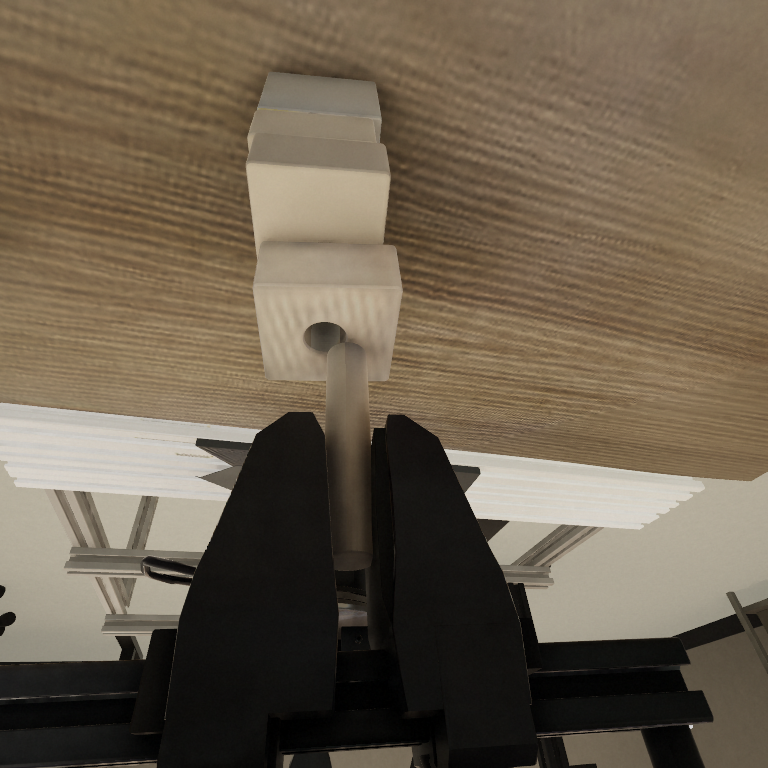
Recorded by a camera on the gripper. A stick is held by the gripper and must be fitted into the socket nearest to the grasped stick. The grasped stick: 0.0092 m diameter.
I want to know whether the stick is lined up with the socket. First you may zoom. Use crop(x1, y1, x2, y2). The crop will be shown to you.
crop(260, 270, 470, 480)
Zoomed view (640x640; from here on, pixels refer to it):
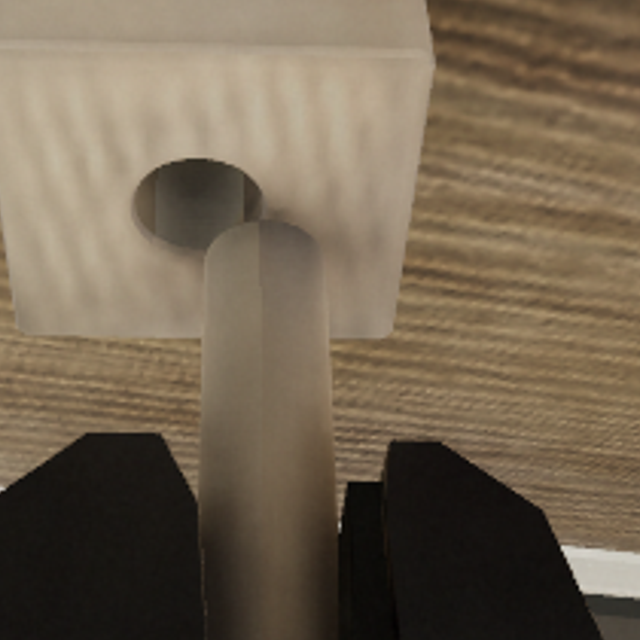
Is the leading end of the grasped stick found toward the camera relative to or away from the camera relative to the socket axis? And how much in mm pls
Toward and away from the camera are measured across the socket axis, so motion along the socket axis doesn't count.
Away, 4.7 mm
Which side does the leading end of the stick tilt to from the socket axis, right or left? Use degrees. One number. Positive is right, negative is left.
0
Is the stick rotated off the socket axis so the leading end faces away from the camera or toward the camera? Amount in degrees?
Toward, 1 degree
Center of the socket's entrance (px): (199, 212)
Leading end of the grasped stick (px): (265, 260)
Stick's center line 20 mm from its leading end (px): (267, 474)
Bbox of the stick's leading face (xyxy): [204, 217, 325, 301]
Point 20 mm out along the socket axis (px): (193, 426)
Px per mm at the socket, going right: 13.7
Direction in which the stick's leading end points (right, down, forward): [-0.06, -0.76, 0.65]
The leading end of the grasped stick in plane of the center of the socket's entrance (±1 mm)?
Yes
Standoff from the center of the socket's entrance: 0.3 mm
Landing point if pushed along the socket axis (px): (265, 258)
